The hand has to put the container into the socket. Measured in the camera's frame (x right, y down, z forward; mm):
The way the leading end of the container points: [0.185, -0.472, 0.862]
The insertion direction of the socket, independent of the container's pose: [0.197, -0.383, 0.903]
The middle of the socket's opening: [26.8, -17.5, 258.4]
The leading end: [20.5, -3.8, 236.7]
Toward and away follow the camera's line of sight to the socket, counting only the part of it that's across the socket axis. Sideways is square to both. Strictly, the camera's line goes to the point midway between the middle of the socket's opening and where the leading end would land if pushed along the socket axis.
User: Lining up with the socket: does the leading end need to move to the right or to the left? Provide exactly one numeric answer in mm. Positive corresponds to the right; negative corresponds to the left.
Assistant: 0.1
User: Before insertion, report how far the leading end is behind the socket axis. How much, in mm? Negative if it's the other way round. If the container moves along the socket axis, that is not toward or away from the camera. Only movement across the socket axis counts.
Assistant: 4.3
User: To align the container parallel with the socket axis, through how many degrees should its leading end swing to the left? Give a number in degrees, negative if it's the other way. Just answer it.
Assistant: -2
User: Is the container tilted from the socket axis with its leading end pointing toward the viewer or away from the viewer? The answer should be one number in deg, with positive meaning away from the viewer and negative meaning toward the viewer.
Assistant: -5
